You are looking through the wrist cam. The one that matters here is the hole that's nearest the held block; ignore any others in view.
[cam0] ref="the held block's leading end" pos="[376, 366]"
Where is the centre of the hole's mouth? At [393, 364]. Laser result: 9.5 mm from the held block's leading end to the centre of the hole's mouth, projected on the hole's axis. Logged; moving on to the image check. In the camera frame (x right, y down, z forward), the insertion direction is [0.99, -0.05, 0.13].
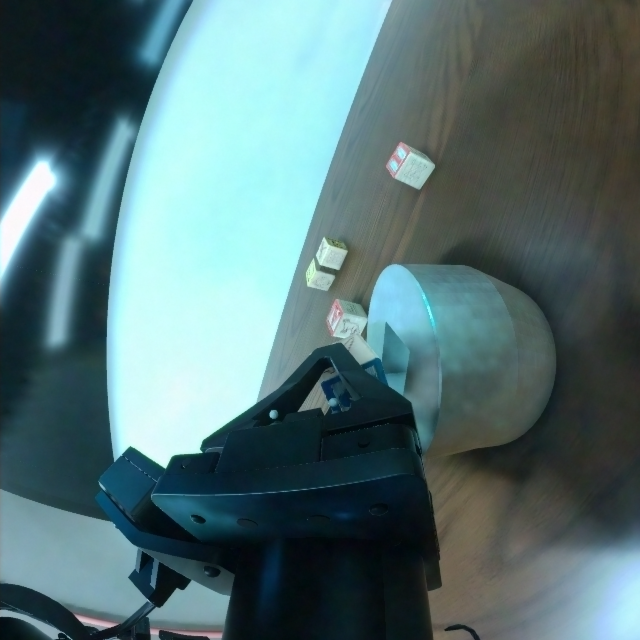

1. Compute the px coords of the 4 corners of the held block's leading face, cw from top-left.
[359, 331], [380, 356], [393, 402], [373, 374]

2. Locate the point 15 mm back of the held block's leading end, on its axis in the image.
[349, 378]

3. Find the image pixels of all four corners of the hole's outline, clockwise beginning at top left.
[385, 320], [409, 351], [399, 411], [380, 374]

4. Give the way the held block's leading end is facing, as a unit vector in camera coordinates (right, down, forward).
[0.92, -0.39, 0.07]

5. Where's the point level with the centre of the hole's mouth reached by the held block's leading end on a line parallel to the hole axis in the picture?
[393, 365]

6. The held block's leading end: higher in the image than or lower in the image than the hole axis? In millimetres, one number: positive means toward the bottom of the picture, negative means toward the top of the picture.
0

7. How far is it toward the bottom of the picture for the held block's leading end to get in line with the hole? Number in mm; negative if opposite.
0

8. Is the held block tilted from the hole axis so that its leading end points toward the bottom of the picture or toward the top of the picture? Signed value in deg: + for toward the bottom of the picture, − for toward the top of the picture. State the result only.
-20

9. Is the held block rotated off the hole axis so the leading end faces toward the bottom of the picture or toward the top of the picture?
up

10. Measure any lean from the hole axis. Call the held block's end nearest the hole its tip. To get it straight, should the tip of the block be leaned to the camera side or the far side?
Lean it 7° to the far side.

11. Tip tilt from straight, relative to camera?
7° toward the camera.

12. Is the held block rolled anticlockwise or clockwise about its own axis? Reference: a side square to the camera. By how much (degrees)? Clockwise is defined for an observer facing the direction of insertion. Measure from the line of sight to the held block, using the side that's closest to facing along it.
35° clockwise
